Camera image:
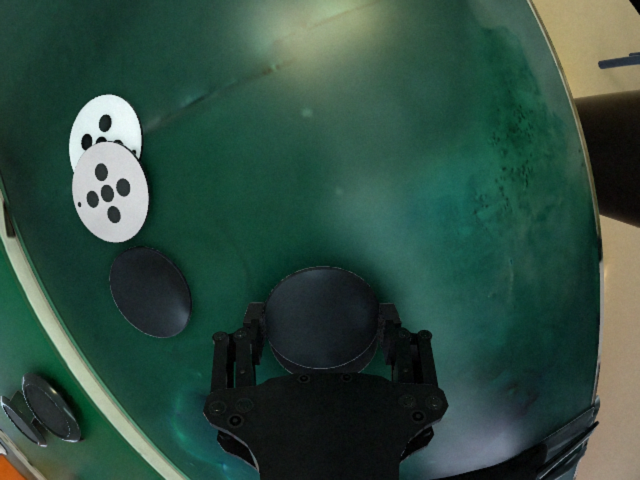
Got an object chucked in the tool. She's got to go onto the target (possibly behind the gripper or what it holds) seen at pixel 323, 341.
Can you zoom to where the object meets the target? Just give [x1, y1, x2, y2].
[210, 190, 450, 430]
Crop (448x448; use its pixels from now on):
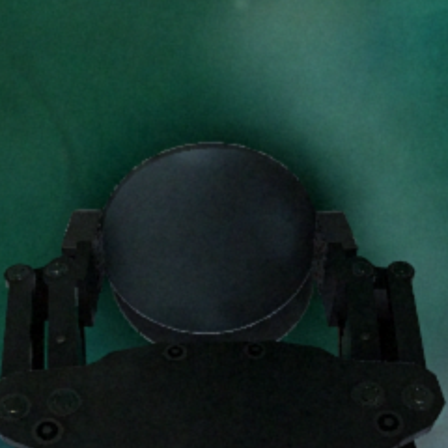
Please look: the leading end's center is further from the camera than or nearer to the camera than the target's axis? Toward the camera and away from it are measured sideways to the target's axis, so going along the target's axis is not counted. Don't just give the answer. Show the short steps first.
Leading end at [209, 243], target at [211, 283]
Gap along the axis ≈ 4.5 mm
Pushed straight on, it lands at [209, 235]
Its miss has a component of 47.5 px nearer to the camera
Scale that way ≈ 2.81 px/mm
Offset = 47.5 / 2.81 = 16.9 mm
=> Nearer
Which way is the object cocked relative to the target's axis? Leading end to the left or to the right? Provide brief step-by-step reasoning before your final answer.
Leading end at [209, 243]
10 mm back along its center line: [210, 261]
If it were straight, that would be at [207, 261]
The difference has a component of 3.2 px to the right
At about 3.67 px/mm, that's 3.2 / 3.67 = 0.9 mm
Its back end leans asin(0.9 / 10) = 5° that way, so its leading end points to the left
=> Left
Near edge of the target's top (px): [218, 190]
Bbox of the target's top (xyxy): [110, 190, 315, 360]
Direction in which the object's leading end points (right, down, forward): [-0.04, -0.29, 0.96]
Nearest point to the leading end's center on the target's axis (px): [211, 291]
